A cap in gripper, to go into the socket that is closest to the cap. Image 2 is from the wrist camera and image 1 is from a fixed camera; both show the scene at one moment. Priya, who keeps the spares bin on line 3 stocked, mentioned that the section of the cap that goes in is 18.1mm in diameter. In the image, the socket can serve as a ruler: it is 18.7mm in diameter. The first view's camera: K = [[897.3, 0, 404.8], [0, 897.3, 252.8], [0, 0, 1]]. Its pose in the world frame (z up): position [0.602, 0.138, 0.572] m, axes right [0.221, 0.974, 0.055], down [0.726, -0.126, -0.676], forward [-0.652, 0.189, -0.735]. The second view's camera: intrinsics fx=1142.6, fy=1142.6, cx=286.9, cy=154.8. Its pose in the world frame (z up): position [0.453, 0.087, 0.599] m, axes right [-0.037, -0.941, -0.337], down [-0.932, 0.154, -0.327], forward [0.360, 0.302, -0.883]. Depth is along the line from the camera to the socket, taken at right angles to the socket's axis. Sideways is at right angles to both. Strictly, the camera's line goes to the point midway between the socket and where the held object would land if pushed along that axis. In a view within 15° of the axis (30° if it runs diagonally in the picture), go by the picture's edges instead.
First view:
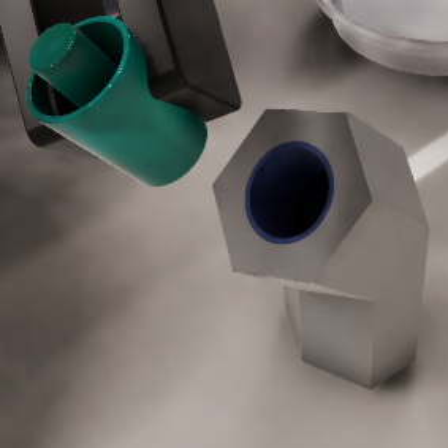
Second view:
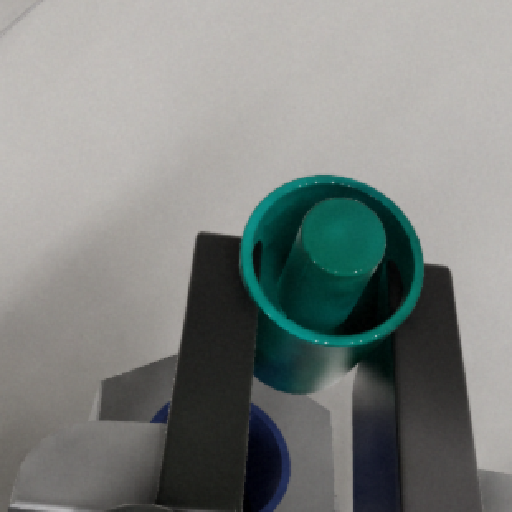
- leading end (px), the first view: x=170, y=148
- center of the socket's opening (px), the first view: x=288, y=192
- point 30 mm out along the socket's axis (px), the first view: x=190, y=149
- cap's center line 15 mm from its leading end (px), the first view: x=110, y=97
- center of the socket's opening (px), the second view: x=217, y=457
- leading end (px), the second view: x=296, y=333
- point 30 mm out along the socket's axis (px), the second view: x=275, y=341
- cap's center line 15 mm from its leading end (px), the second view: x=319, y=285
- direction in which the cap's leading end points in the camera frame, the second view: [-0.16, 0.48, 0.86]
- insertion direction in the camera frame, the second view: [-0.27, 0.65, 0.71]
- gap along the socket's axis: 32.8 mm
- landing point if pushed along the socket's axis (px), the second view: x=230, y=461
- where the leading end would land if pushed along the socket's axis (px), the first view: x=280, y=195
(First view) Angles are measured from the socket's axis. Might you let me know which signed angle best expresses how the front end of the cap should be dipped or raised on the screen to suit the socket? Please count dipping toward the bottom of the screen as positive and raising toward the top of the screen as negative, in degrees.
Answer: -14.1°
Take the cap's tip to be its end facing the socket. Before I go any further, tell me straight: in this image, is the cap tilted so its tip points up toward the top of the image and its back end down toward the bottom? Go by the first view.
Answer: No
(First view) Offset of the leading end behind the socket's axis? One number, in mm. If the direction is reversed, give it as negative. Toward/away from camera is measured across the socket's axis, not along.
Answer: 1.6
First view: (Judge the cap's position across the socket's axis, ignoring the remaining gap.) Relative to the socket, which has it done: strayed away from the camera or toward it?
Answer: away
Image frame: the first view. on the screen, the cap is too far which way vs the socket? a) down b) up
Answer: a
